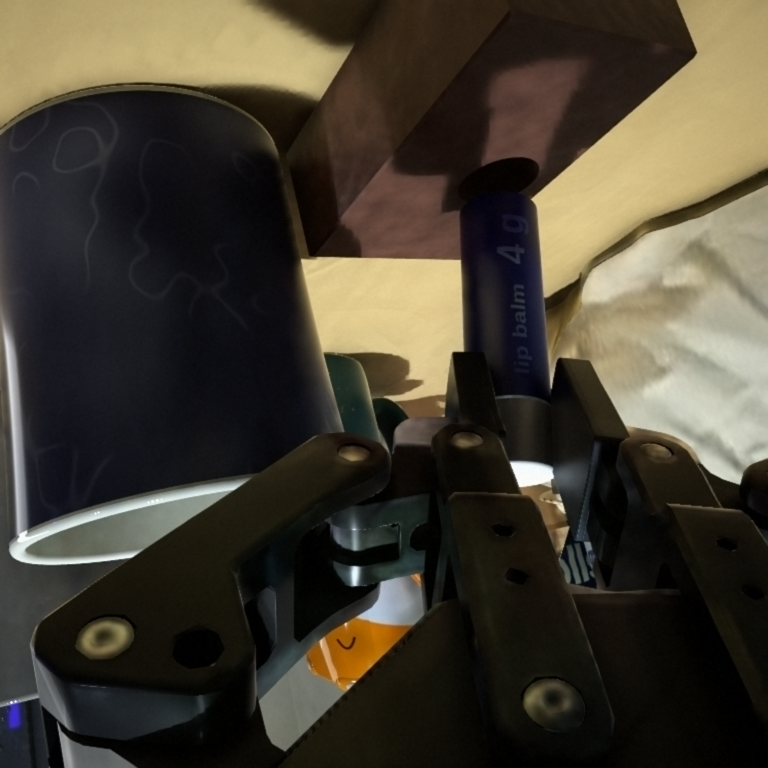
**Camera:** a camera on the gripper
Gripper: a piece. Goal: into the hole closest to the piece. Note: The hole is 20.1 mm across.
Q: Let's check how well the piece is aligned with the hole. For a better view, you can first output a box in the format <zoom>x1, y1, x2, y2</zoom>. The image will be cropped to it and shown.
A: <zoom>298, 130, 768, 600</zoom>
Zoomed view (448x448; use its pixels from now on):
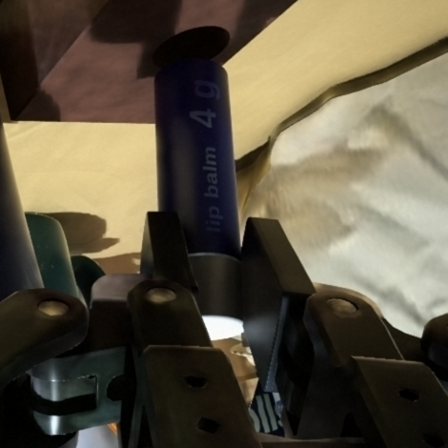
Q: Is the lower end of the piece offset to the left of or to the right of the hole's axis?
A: left
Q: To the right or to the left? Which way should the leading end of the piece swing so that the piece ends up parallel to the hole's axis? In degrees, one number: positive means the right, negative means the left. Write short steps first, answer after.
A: Leading end at (190, 79)
50 mm back along its center line: (200, 259)
If it were straight, that would be at (245, 262)
The difference has a component of 42.0 px to the left
At about 4.28 px/mm, that's 42.0 / 4.28 = 9.8 mm
Its back end leans asin(9.8 / 50) = 11° that way, so its leading end points to the right
=> -11
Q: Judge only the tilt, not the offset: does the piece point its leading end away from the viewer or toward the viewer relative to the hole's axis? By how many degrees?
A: 11° away
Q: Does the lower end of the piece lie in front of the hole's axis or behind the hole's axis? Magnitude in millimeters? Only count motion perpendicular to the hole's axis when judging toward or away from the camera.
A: 6.1 mm behind
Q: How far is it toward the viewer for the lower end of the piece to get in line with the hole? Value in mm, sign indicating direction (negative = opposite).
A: 6.1
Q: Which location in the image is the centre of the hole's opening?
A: (191, 49)
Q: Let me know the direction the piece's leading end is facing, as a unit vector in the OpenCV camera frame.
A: [0.01, -0.92, 0.38]
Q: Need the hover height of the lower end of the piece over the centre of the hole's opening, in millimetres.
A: 5.0
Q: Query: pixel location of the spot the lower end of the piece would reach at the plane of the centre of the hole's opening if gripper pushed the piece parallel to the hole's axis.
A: (185, 62)
